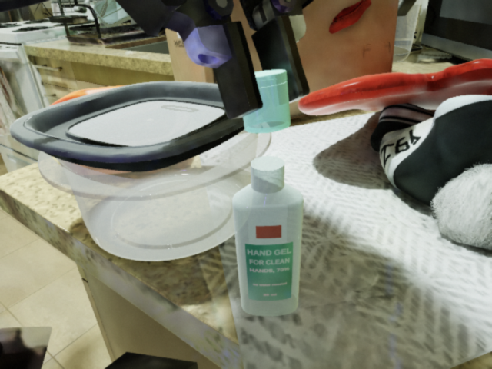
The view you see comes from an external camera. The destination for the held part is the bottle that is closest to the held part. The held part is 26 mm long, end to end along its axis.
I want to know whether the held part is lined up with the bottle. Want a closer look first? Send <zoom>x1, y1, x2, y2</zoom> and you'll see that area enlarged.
<zoom>180, 50, 330, 200</zoom>
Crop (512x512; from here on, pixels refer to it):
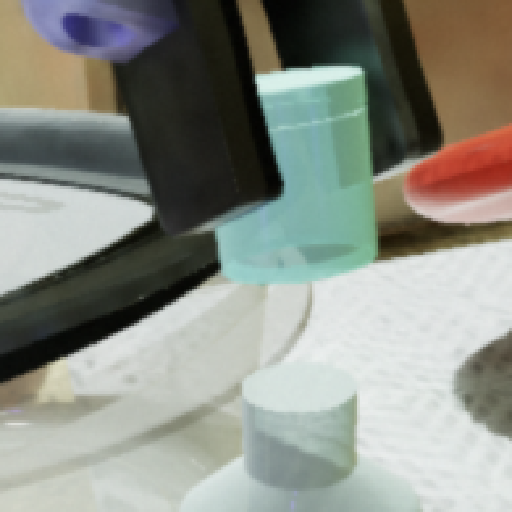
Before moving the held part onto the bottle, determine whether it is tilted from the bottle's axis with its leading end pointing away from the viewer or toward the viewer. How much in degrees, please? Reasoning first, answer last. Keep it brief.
Leading end at (299, 263)
20 mm back along its center line: (284, 120)
If it were straight, that would be at (296, 122)
The difference has a component of 3.8 px away from the viewer
At about 1.84 px/mm, that's 3.8 / 1.84 = 2.1 mm
Its top leans asin(2.1 / 20) = 6° that way, so its leading end points toward the viewer
Answer: Toward, 6°
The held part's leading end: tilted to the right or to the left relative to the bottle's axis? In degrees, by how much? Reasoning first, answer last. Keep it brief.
Leading end at (299, 263)
20 mm back along its center line: (284, 120)
If it were straight, that would be at (296, 122)
The difference has a component of 12.5 px to the left
At about 7.39 px/mm, that's 12.5 / 7.39 = 1.7 mm
Its top leans asin(1.7 / 20) = 5° that way, so its leading end points to the right
Answer: Right, 5°
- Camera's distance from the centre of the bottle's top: 18.6 cm
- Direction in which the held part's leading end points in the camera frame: [0.13, 0.91, 0.39]
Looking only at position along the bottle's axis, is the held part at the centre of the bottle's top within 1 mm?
No
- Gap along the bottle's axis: 19.4 mm
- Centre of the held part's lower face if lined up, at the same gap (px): (296, 264)
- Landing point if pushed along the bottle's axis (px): (302, 386)
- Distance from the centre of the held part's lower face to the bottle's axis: 0.5 mm
